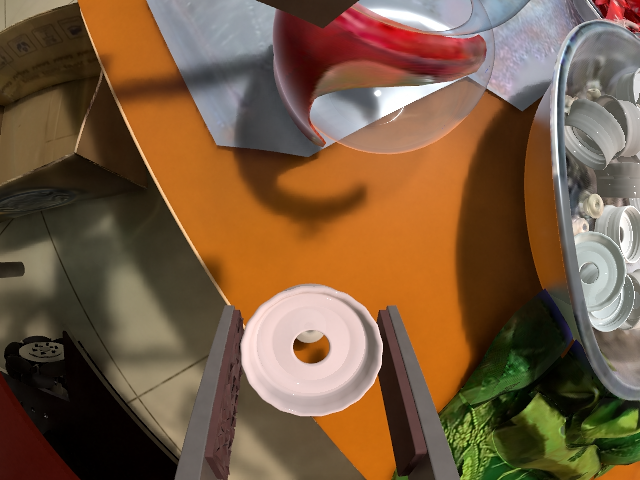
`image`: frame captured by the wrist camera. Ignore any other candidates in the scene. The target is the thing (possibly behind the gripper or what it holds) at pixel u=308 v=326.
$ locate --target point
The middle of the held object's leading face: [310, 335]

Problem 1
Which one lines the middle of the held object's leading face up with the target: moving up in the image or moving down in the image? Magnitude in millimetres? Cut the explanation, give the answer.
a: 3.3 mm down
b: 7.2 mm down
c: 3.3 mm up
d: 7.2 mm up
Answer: a
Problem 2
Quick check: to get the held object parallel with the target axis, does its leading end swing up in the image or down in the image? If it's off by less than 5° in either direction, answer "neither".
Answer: neither
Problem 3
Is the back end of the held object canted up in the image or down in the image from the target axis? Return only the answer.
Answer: down
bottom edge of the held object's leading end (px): [310, 382]
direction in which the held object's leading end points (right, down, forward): [-0.05, -0.02, 1.00]
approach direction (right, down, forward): [-0.05, 0.03, 1.00]
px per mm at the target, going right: 2.1
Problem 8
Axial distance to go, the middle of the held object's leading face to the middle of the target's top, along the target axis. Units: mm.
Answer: Hard to tell from nearly end-on: roughly 22 to 39 mm. A look from the side would help.
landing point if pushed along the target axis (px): [309, 320]
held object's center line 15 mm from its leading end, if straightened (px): [311, 346]
